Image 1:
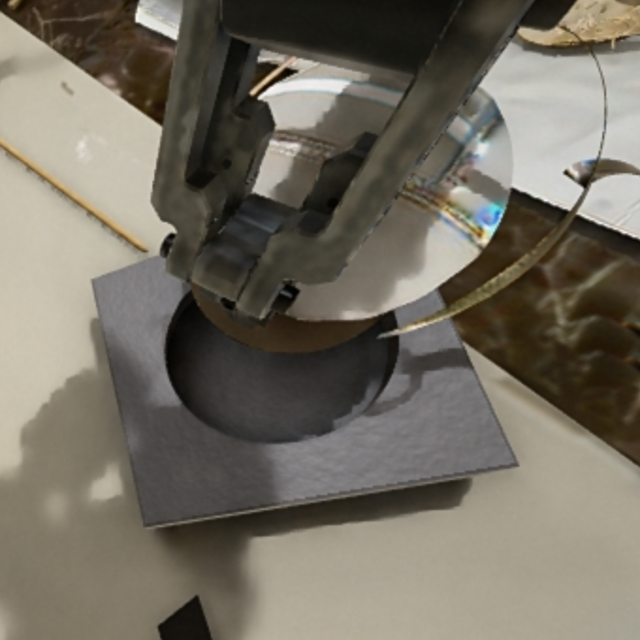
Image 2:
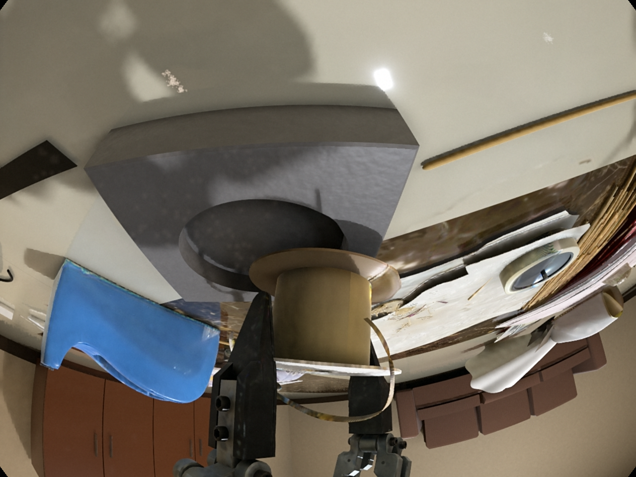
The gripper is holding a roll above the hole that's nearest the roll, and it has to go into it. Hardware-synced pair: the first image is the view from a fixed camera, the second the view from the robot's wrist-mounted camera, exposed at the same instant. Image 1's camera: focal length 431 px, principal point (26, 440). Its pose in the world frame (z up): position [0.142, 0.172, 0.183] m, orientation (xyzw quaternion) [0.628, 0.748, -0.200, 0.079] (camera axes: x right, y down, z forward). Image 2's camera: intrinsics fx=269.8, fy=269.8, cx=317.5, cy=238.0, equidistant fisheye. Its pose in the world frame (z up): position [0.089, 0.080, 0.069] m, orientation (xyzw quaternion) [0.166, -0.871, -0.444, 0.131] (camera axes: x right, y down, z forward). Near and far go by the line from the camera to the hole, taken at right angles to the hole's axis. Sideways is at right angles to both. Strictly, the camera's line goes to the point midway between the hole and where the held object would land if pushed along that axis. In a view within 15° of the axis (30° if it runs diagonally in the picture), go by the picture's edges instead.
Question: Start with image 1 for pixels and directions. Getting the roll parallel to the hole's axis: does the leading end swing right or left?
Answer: right
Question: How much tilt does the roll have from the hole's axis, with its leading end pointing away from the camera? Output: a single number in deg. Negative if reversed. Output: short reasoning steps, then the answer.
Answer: Leading end at (294, 253)
50 mm back along its center line: (355, 165)
If it were straight, that would be at (329, 145)
The difference has a component of 17.8 px closer to the camera
At about 3.48 px/mm, that's 17.8 / 3.48 = 5.1 mm
Its tail end leans asin(5.1 / 50) = 6° that way, so its leading end points farther from the camera
Answer: 6
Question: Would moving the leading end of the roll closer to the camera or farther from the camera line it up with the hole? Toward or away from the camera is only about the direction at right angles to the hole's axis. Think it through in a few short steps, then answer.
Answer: Image 1: leading end at (294, 253), hole at (271, 342)
Image 2: leading end at (325, 284), hole at (264, 258)
Let g be the gap along the axis, d the offset away from image 1's camera, and s the offset to the right in image 1
s ≈ -2.4 mm
In image 1 it looks 32.9 mm out along the axis: 0.4 g + 0.91 d + 0.01 s = 32.9
In image 2 it looks 12.5 mm out along the axis: 0.86 g + 0.2 d + 0.47 s = 12.5
Solving: g = 8.3 mm, d = 32.5 mm
Answer: closer
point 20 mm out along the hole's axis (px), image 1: (279, 318)
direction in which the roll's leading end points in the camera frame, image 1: [0.27, 0.06, 0.96]
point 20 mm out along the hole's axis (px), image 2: (263, 297)
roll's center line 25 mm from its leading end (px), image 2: (321, 333)
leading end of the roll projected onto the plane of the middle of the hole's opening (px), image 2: (323, 270)
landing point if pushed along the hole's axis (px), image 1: (290, 265)
